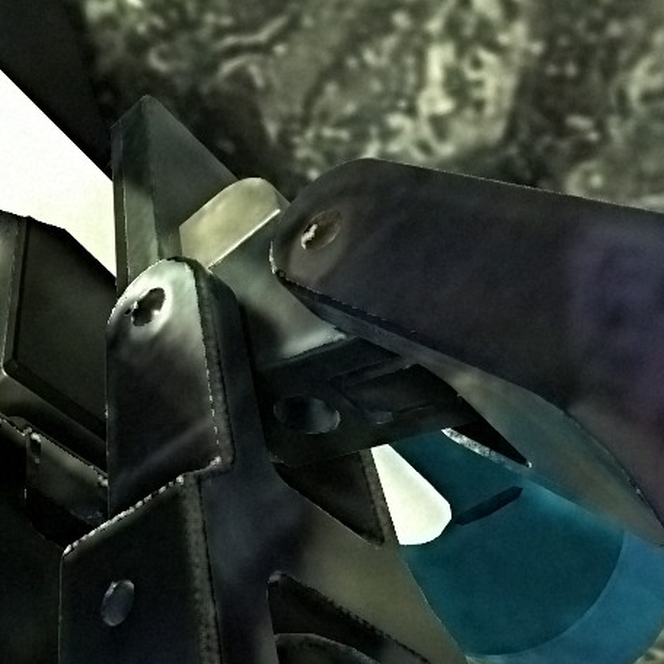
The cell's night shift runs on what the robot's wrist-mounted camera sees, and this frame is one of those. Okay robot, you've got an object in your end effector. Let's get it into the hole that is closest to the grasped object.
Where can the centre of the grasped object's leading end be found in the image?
(431, 536)

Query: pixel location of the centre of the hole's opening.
(488, 507)

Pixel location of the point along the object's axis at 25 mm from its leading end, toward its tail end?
(338, 451)

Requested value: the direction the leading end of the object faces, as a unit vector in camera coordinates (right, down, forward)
[0.63, 0.66, 0.42]

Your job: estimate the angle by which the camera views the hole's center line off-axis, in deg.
30.0

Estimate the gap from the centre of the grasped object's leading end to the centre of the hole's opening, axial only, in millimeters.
14

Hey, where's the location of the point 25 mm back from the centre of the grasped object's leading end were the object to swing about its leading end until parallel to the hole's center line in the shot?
(348, 484)

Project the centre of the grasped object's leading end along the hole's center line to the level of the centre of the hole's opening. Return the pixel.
(470, 560)

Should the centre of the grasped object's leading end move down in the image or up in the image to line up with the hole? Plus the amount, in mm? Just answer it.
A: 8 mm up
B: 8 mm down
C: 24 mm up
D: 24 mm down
A

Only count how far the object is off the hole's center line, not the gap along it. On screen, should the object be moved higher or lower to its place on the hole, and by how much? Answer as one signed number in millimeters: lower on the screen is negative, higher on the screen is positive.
+8 mm

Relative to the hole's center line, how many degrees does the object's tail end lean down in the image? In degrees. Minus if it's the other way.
-13.7

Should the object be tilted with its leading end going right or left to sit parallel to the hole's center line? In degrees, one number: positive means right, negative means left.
-4.3

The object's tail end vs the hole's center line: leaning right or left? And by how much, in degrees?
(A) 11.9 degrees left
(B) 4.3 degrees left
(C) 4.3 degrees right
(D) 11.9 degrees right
B

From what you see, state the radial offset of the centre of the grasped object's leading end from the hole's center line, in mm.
9
